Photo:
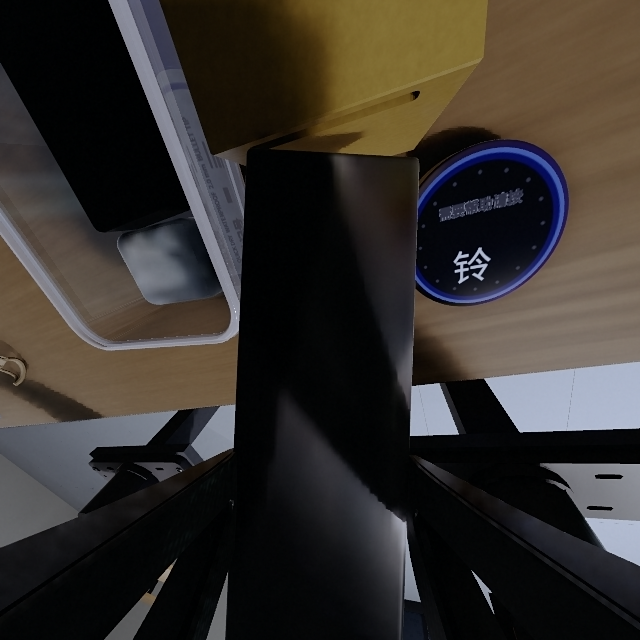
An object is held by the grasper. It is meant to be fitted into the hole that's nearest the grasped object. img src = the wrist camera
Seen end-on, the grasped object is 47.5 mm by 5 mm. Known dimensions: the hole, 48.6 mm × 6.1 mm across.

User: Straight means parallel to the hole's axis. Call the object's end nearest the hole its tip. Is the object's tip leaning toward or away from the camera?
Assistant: It's leaning away from the camera.
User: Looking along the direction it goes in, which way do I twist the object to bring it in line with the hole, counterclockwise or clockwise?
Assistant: Twist it 15.1° counterclockwise.
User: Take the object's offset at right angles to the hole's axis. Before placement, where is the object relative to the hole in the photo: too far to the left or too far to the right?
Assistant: It's too far to the right.
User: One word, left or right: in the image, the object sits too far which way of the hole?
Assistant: right
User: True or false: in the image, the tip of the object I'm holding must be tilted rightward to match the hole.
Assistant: False
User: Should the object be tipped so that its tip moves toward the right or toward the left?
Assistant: Its tip should move toward the left.
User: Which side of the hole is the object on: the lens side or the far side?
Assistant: the lens side
